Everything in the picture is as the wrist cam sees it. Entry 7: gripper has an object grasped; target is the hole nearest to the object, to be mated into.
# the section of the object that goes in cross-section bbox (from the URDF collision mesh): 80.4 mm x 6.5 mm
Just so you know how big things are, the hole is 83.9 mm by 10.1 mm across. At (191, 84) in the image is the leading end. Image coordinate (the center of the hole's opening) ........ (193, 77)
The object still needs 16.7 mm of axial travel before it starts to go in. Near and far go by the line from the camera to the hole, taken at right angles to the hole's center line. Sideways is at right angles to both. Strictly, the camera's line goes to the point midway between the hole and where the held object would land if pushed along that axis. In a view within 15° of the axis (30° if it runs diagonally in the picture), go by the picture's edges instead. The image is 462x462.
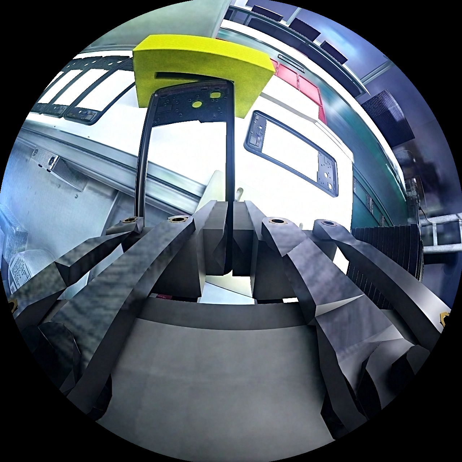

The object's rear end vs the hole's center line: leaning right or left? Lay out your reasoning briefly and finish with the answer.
Leading end at (191, 84)
50 mm back along its center line: (186, 122)
If it were straight, that would be at (184, 116)
The difference has a component of 3.4 px right
At about 1.22 px/mm, that's 3.4 / 1.22 = 2.8 mm
Its rear end leans asin(2.8 / 50) = 3° that way, so its leading end points left
Answer: Right
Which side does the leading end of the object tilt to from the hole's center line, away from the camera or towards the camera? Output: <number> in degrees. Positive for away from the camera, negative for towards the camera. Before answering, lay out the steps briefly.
If it were straight, the object would be seen about 33° from end-on
It's seen about 43° from end-on
Its rear end leans 43 - 33 = 10° away from the camera, so its leading end points towards the camera
Answer: -10
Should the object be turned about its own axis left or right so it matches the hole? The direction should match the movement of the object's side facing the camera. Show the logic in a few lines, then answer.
Across its leading end, its midline runs from (158, 90) to (229, 81)
Matched to the hole, that would run from (155, 83) to (227, 89)
So it's rolled about 19° left
Answer: Right
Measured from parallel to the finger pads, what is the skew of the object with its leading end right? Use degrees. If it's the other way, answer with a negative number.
-1
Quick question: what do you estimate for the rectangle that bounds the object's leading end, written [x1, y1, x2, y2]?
[156, 79, 229, 92]
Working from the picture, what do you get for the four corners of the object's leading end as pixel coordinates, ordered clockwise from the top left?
(156, 88), (229, 79), (229, 83), (159, 92)
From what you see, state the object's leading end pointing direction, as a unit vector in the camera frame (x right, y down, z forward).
[0.00, -1.00, -0.08]
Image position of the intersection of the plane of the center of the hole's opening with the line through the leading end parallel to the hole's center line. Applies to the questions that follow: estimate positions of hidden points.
(194, 76)
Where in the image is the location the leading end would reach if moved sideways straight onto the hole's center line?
(191, 85)
